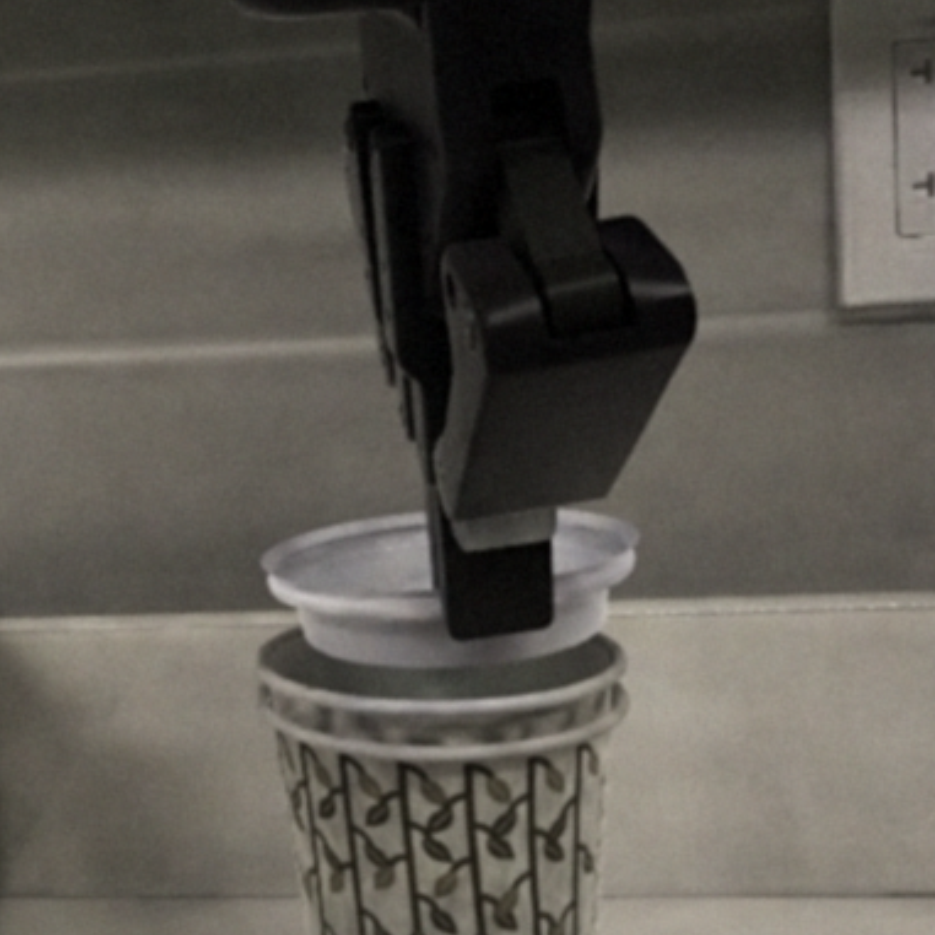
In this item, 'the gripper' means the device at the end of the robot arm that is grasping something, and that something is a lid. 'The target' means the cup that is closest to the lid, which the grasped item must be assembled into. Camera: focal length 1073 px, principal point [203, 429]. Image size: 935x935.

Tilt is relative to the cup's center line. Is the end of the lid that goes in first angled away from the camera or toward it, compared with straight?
away
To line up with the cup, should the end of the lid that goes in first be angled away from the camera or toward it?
toward
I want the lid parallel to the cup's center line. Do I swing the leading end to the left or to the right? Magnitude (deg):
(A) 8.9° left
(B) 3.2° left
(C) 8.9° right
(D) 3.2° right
B
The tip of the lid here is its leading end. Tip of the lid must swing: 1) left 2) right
1
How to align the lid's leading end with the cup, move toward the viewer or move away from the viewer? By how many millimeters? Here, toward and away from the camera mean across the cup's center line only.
Hard to tell from this view: probably between 10.0 mm toward and 0.0 mm. I'd look again from closer, or from another side.
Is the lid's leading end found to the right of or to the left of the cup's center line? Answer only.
Right
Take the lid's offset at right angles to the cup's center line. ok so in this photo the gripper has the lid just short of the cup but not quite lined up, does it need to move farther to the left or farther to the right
farther to the left
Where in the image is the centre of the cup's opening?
[434, 649]
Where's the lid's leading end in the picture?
[450, 622]
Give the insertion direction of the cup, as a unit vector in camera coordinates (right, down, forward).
[0.05, 1.00, 0.05]
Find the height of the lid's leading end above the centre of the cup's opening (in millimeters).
5.4 mm
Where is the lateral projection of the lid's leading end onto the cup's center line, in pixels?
[433, 627]
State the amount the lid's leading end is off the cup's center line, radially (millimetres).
6.9 mm
